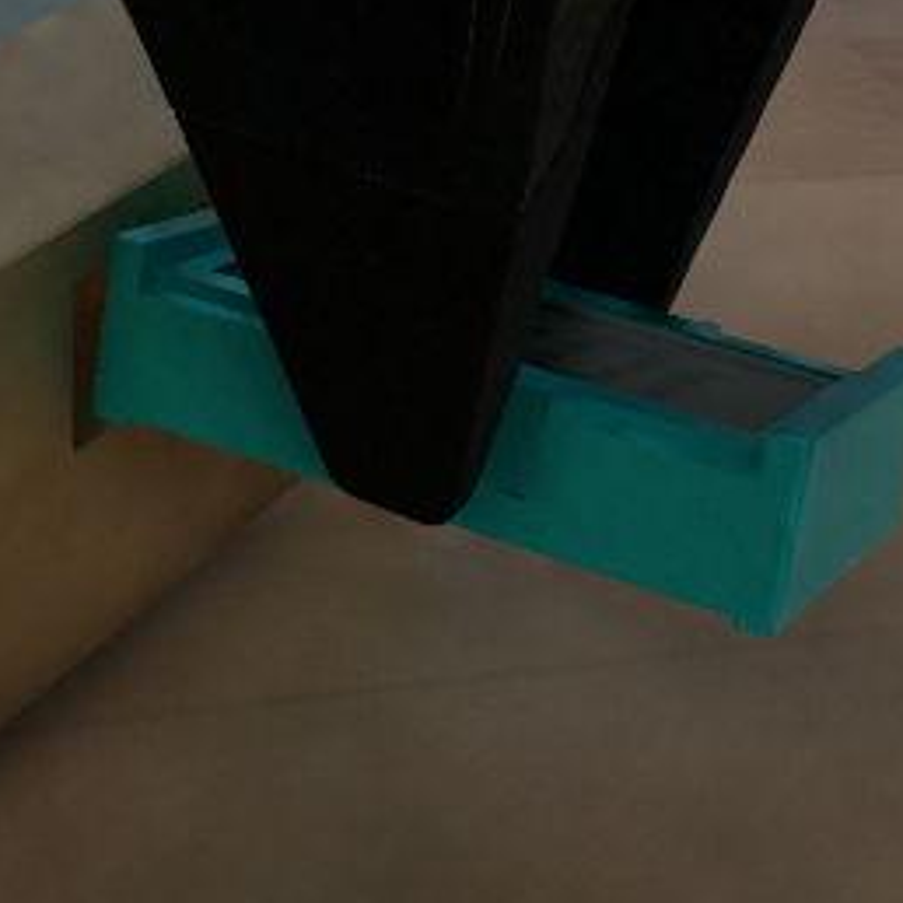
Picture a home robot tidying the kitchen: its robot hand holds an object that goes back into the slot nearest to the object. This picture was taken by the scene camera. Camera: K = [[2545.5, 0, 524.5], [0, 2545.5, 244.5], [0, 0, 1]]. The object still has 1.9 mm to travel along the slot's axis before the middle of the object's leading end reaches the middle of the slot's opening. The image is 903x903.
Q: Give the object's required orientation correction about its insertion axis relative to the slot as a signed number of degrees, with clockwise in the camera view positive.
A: -13.4°
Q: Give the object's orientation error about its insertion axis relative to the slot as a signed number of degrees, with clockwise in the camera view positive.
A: 13.4°
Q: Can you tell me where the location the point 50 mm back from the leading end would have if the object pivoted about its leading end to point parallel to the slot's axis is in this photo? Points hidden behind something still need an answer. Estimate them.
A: (712, 465)
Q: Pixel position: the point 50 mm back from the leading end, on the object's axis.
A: (718, 447)
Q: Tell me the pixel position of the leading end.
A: (204, 291)
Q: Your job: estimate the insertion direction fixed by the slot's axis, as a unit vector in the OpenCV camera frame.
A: [-0.88, -0.28, 0.38]
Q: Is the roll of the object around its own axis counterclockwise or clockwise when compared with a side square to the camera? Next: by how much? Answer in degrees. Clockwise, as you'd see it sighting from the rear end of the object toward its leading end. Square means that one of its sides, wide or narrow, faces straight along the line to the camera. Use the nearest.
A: Counterclockwise, 18.4 degrees
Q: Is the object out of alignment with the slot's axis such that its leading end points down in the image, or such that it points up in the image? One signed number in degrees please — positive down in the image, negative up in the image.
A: 1.8
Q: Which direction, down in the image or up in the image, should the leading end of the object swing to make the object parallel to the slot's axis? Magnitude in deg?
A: Up, 1.8 degrees
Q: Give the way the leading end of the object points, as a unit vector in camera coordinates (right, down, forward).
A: [-0.89, -0.25, 0.38]
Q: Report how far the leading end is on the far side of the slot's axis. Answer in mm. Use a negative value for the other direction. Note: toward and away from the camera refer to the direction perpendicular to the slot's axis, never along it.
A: -0.5
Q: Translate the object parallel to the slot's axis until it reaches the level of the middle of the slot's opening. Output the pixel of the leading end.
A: (187, 285)
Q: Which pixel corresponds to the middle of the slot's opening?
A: (187, 293)
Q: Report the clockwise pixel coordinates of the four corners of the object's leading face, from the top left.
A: (110, 233), (310, 181), (286, 342), (86, 415)
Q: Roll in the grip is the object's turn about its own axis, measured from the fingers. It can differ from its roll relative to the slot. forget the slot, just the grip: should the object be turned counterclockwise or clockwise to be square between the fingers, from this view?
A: counterclockwise
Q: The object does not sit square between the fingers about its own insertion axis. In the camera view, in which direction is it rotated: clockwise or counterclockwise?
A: Clockwise
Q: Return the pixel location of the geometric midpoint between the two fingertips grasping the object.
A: (486, 406)
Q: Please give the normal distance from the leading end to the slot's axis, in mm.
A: 0.9 mm
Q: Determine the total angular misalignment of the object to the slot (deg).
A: 1.8 degrees
